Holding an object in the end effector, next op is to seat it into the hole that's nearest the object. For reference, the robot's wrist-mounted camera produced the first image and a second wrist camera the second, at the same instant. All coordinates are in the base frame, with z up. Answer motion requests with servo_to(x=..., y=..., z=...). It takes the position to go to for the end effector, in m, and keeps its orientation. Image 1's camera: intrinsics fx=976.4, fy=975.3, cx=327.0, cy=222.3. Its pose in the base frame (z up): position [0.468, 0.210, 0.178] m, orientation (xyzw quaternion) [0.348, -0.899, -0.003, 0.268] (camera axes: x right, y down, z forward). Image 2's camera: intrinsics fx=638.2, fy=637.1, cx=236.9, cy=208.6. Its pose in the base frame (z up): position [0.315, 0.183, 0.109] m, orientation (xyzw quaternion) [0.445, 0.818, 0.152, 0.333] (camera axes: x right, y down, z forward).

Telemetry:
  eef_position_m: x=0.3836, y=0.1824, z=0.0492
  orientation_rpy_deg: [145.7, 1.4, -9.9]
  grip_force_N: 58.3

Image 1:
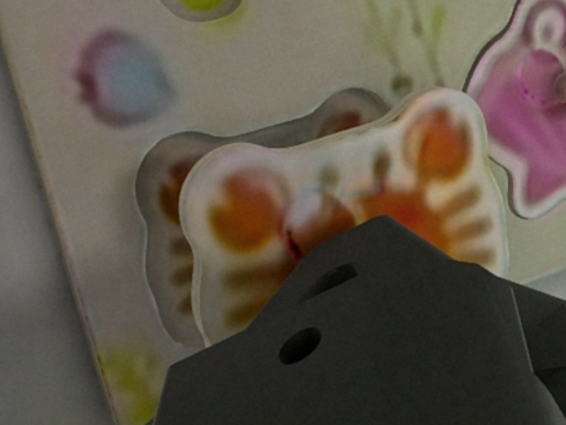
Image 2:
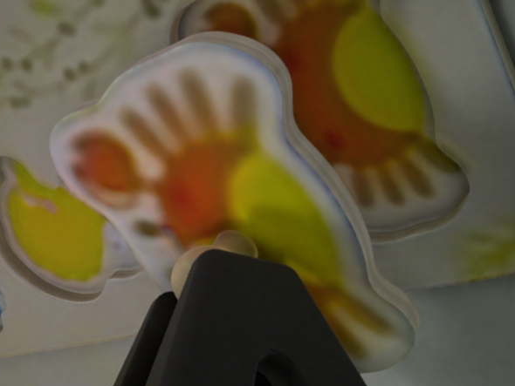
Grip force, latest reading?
58.3 N

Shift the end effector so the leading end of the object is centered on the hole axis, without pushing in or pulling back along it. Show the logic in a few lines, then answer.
Now at x=0.3836, y=0.1824, z=0.0492
Move by x=-0.0045, y=-0.0004, z=0.0000
x: 0.3836 - 0.0045 = 0.3791
y: 0.1824 - 0.0004 = 0.1820
z: 0.0492 + 0.0000 = 0.0492
=> servo_to(x=0.3791, y=0.1820, z=0.0492)

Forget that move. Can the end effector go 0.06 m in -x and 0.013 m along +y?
servo_to(x=0.3236, y=0.1954, z=0.0492)
